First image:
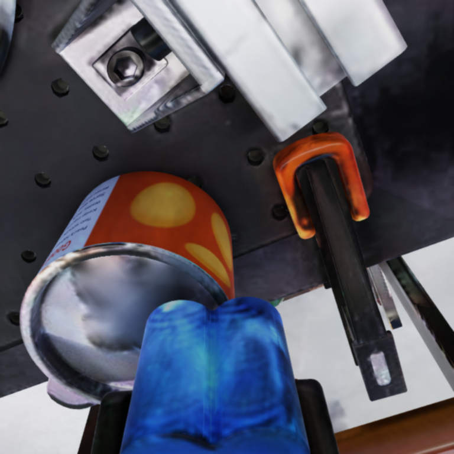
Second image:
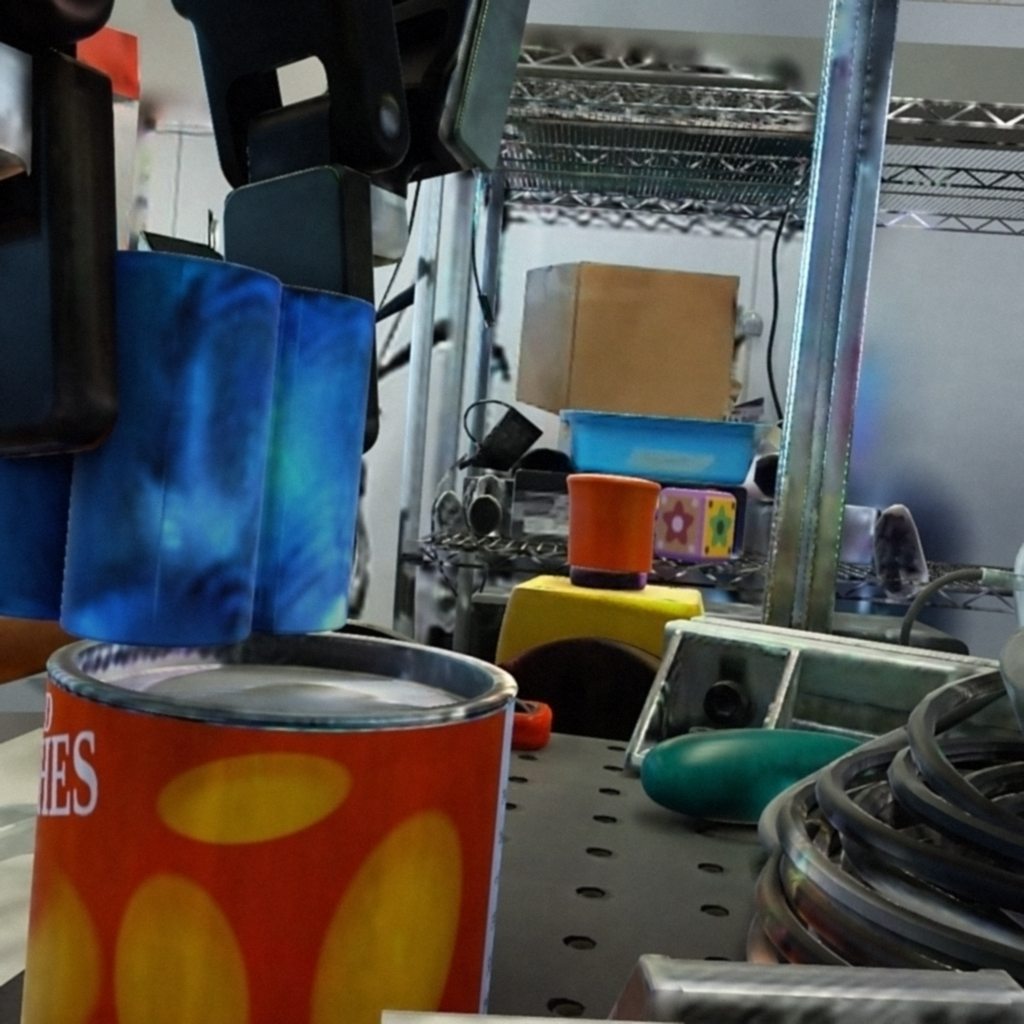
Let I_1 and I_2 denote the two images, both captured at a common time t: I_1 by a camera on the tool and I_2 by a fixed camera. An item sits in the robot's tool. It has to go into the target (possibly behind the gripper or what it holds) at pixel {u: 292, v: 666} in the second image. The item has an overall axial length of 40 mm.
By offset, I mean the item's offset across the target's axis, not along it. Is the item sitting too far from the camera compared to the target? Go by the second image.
No
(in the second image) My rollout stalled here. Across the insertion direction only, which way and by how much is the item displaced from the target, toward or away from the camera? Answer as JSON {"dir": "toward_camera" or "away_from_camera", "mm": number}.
{"dir": "toward_camera", "mm": 19.8}
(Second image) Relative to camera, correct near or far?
Far
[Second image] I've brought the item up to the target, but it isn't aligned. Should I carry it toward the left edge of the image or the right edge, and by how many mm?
The right edge, 16.8 mm
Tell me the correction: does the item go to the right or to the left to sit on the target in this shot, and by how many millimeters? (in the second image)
To the right, 16.8 millimeters
